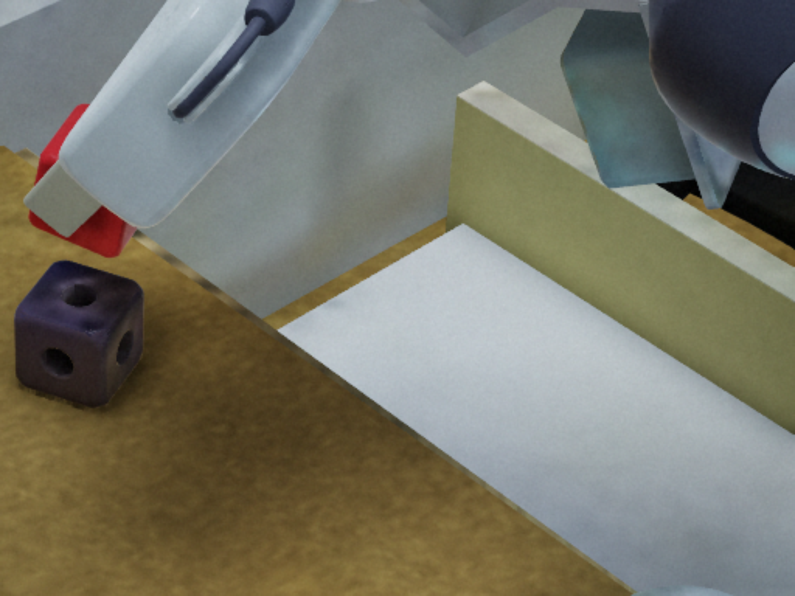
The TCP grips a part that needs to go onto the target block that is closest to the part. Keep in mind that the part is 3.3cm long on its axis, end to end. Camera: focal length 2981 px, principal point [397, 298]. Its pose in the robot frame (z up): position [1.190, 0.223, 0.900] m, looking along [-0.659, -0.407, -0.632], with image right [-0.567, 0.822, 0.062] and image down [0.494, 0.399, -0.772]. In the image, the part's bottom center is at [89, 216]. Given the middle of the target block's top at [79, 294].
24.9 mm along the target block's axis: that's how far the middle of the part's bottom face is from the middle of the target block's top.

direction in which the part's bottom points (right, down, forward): [-0.22, 0.70, 0.68]
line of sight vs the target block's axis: 51°
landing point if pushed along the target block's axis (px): [89, 274]

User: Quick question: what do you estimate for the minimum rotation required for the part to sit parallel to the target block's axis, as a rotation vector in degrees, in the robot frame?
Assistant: [10, 1, 0]

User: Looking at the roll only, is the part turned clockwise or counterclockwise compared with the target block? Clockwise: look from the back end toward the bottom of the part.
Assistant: counterclockwise

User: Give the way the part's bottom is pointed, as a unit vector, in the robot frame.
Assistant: [0.02, -0.18, -0.98]

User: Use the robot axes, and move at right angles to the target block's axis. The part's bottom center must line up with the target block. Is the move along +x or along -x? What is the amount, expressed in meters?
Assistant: +x, 0.0107 m

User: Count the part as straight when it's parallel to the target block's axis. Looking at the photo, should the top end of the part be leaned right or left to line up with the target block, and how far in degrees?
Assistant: Left, 9°

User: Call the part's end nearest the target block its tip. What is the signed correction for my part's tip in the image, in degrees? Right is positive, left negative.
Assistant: 9°

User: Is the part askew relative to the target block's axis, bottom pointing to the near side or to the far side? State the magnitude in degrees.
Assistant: far side, 6°

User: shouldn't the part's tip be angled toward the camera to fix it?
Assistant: yes

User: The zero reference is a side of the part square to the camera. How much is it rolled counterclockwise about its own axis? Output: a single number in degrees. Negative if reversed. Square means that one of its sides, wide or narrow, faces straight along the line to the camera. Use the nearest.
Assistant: -16

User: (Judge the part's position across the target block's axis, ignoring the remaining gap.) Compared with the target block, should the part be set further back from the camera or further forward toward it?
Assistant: Further forward

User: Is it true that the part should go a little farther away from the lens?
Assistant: No
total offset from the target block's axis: 0.0115 m
